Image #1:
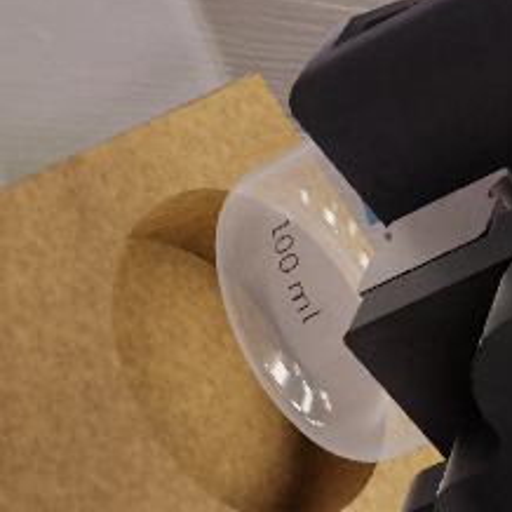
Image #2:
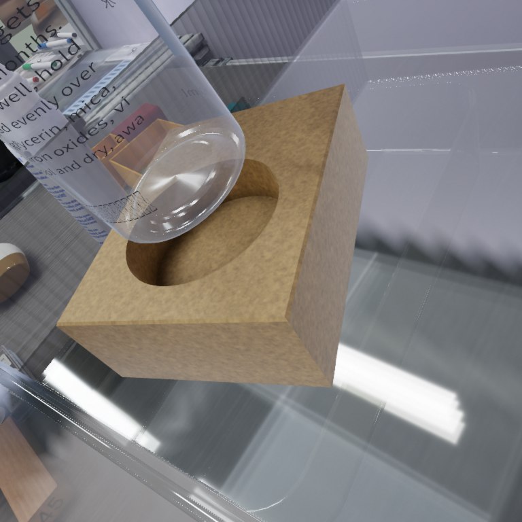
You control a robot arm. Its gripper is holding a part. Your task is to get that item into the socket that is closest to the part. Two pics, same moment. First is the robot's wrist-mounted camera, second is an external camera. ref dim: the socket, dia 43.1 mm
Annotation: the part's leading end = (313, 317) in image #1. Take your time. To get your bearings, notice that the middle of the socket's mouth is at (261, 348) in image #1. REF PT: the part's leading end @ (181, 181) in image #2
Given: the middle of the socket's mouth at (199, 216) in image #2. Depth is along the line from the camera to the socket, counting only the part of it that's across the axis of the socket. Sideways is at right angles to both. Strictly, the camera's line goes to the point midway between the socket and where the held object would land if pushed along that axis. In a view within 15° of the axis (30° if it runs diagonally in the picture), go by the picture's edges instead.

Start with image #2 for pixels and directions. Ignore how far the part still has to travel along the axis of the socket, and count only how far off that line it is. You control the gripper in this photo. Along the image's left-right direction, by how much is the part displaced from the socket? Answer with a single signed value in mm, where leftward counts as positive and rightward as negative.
-1 mm
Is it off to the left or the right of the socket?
right
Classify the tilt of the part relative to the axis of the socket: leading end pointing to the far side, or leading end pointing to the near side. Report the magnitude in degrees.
4° to the far side
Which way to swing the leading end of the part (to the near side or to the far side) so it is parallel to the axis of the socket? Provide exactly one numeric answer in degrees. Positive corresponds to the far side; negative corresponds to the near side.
-4
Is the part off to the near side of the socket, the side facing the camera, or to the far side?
far
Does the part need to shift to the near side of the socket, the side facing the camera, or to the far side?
near
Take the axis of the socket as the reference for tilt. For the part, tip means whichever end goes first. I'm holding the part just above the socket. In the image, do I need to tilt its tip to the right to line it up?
No
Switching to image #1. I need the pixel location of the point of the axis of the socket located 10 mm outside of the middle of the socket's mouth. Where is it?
(322, 311)
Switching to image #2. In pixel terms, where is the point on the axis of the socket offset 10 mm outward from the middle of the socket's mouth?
(178, 187)
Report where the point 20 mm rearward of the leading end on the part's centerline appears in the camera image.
(124, 120)
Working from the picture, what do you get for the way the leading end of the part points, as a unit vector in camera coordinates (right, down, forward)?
[0.47, 0.51, 0.72]
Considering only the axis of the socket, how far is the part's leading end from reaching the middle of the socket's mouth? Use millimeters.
10 mm
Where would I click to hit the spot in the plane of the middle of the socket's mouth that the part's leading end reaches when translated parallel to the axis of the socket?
(202, 211)
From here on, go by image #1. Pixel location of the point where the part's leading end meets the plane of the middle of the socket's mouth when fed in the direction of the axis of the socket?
(252, 354)
